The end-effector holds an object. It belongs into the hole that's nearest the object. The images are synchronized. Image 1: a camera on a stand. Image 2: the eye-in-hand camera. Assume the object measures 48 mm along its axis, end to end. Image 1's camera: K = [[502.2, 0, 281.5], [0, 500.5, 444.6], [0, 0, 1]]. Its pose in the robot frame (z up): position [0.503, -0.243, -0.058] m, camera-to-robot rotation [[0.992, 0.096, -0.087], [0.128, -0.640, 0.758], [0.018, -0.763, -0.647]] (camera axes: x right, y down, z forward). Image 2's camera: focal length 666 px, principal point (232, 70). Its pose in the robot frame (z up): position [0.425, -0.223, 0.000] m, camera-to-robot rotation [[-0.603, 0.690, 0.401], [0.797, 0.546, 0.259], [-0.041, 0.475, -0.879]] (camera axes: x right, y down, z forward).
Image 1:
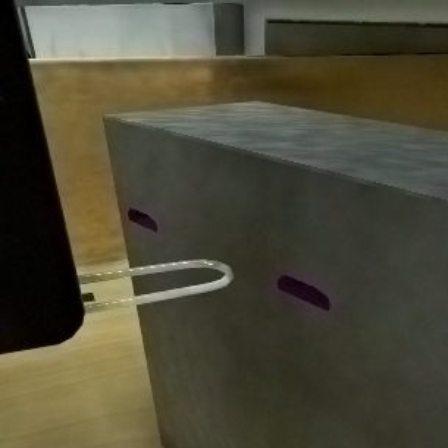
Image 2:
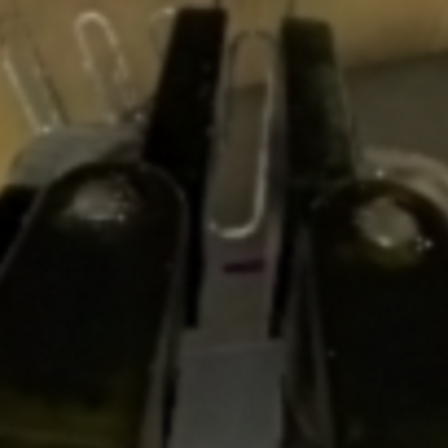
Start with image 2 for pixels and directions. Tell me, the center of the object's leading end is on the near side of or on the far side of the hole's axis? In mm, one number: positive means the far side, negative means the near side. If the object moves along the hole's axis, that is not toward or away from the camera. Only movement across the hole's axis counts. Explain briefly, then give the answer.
Image 2: leading end at (229, 236), hole at (253, 266)
Image 1: leading end at (231, 269), hole at (302, 291)
Let g be the gap along the axis, d the offset away from image 2's camera, and s the offset to the right in image 2
s ≈ -2.5 mm
In image 2 it looks 5.7 mm out along the axis: 0.73 g + 0.69 d + 0.01 s = 5.7
In image 1 it looks -5.7 mm across the axis (down is positive): 0.95 d - 0.31 s = -5.7
Solving: g = 14.3 mm, d = -6.8 mm
Answer: -6.8

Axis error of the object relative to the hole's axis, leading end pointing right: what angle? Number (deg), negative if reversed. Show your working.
Leading end at (229, 236)
30 mm back along its center line: (244, 78)
If it were straight, that would be at (181, 81)
The difference has a component of 60.5 px right
At about 6.92 px/mm, that's 60.5 / 6.92 = 8.7 mm
Its rear end leans asin(8.7 / 30) = 17° that way, so its leading end points left
Answer: -17

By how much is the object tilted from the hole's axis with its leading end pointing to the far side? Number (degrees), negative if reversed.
4

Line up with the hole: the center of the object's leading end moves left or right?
Right
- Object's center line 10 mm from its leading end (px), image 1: (156, 281)
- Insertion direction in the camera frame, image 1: [0.73, -0.43, 0.53]
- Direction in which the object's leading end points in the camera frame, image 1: [0.90, -0.27, 0.34]
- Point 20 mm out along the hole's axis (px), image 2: (228, 181)
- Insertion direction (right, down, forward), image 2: [0.23, 0.86, 0.46]
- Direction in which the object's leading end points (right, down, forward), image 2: [-0.08, 0.88, 0.48]
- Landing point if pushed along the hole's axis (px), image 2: (247, 297)
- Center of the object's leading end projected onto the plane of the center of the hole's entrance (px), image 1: (309, 245)

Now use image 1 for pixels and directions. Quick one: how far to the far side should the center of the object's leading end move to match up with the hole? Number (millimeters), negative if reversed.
4.3

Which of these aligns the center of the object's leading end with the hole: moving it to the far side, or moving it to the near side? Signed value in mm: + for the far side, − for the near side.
4.3
